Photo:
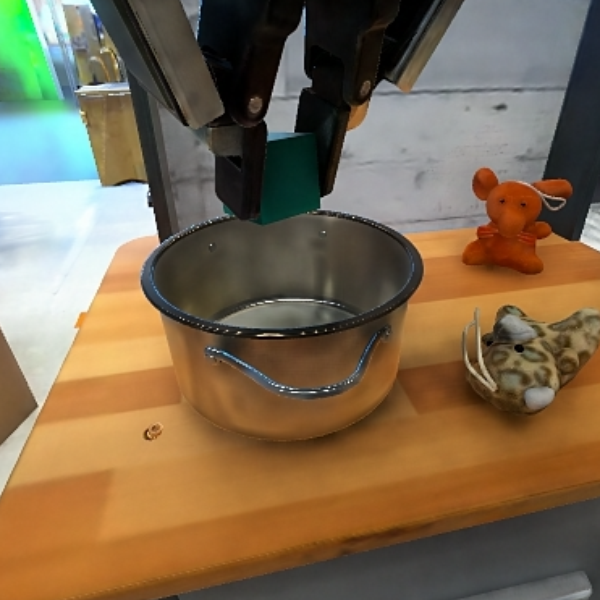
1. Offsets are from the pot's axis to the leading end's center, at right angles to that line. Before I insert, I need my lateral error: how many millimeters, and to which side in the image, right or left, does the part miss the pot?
4 mm, left
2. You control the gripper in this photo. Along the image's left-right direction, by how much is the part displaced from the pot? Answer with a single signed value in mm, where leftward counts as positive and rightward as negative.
+4 mm
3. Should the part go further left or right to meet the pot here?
right
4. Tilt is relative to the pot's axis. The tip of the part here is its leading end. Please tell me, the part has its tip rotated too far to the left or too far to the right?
Too far to the right.
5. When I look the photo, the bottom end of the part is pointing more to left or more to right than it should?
right
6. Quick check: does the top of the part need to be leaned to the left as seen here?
No.
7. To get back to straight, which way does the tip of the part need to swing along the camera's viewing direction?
Away from the camera
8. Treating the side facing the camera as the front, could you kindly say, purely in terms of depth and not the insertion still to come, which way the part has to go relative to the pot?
Toward the back
